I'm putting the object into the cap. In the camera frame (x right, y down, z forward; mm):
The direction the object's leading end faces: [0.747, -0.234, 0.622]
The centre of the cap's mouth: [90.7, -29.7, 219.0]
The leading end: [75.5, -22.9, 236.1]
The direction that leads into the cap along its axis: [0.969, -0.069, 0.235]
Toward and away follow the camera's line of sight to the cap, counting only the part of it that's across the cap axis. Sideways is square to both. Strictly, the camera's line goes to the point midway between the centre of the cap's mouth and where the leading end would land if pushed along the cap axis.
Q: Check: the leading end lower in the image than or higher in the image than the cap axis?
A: lower

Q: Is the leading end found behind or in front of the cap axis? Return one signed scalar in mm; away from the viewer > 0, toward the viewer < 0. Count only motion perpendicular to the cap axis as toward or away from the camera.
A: 20

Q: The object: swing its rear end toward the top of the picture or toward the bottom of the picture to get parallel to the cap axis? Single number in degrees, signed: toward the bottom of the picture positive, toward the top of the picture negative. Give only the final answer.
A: -7.9

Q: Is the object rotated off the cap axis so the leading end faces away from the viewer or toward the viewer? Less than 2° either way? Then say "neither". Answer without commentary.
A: away
